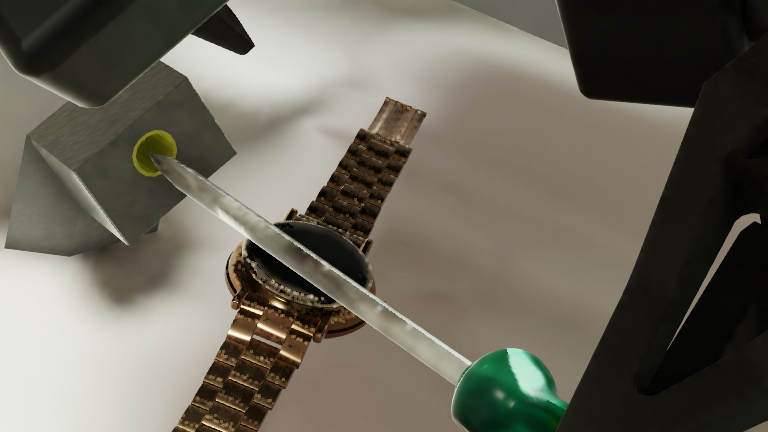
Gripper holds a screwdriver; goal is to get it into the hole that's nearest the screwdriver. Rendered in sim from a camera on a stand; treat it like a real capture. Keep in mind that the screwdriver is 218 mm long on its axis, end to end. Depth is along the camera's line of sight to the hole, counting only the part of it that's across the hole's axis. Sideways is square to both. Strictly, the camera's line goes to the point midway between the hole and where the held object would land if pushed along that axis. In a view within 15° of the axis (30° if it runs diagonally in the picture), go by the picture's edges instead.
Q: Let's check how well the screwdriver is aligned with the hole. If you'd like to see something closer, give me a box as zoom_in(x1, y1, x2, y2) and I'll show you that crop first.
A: zoom_in(90, 100, 200, 210)
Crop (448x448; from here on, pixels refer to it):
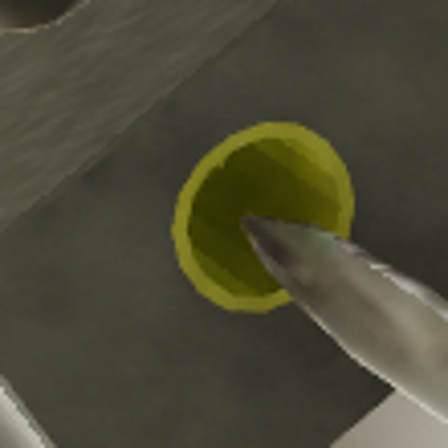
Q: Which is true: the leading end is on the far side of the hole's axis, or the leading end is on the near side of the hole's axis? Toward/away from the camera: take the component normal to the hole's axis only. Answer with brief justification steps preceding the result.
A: Leading end at (244, 220), hole at (264, 217)
Gap along the axis ≈ 1.9 mm
Pushed straight in, it lands at (229, 210)
Its miss has a component of 32.2 px to the near side
Scale that way ≈ 14.82 px/mm
Offset = 32.2 / 14.82 = 2.2 mm
=> Near side
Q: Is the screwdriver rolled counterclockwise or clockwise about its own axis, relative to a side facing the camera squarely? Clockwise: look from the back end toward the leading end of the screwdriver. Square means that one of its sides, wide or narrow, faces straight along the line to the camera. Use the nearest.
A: Clockwise
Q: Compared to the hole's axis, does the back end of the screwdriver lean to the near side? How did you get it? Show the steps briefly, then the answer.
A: If it were straight, the screwdriver would be seen about 32° from end-on
It's seen about 38° from end-on
Its back end leans 38 - 32 = 6° to the far side, so its leading end points to the near side
=> No
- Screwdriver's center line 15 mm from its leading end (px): (381, 316)
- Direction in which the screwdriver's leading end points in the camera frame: [-0.60, -0.38, 0.70]
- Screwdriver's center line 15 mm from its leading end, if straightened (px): (362, 305)
